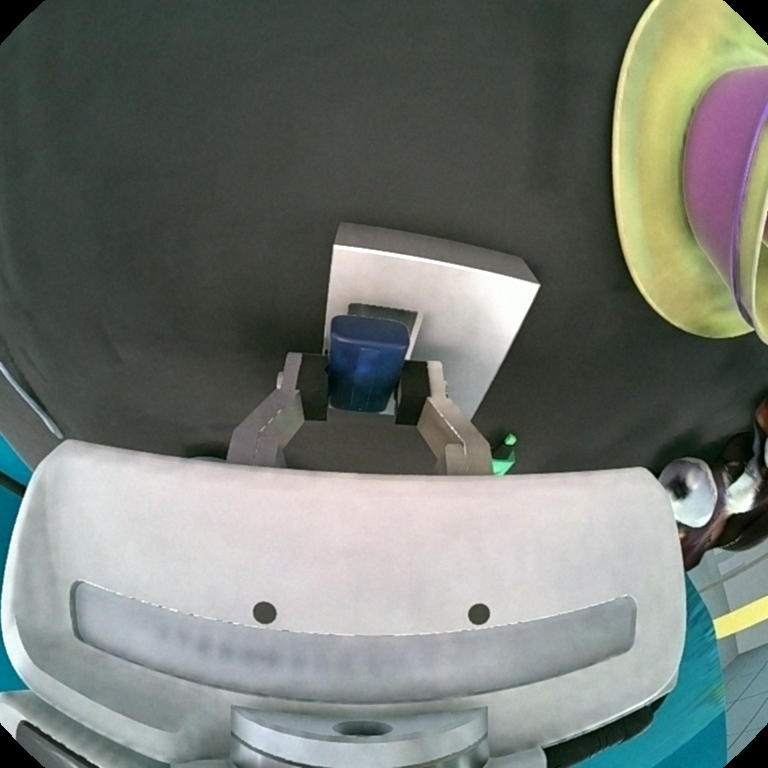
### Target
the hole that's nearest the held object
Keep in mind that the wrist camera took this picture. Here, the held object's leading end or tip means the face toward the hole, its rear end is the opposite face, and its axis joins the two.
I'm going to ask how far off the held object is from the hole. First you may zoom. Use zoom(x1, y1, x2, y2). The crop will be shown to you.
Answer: zoom(270, 240, 450, 420)
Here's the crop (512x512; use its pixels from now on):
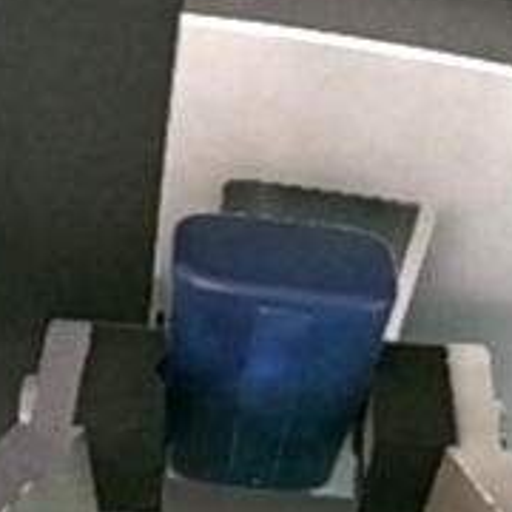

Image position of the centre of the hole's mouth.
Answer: (306, 313)

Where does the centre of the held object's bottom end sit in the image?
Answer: (265, 326)

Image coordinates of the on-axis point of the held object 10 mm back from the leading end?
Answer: (262, 387)

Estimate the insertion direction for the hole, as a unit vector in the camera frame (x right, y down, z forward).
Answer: [-0.01, -0.72, 0.70]

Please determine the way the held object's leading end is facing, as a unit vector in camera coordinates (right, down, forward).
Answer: [0.00, -0.78, 0.63]

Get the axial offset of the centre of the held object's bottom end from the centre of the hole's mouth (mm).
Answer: 6.9 mm

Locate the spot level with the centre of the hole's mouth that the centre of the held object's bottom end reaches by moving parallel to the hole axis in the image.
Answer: (267, 292)

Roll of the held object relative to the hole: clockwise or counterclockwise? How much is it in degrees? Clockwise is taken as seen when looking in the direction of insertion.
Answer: counterclockwise, 1°

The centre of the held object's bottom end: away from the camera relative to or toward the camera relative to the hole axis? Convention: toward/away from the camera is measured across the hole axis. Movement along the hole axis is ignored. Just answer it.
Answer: toward

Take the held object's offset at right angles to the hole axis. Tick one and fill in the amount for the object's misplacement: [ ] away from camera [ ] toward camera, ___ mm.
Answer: Toward camera, 3.4 mm

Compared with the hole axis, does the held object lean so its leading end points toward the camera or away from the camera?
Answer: toward

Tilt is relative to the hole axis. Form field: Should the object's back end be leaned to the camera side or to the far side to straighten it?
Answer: The back end should be leaned 5° to the camera side.

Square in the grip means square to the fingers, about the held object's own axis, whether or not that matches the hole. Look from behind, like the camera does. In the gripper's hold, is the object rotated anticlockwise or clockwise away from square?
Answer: It's rotated clockwise by 3 degrees.

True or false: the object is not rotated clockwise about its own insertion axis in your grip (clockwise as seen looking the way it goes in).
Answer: False

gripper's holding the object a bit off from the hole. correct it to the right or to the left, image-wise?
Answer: to the right

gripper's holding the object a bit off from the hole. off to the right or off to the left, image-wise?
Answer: to the left
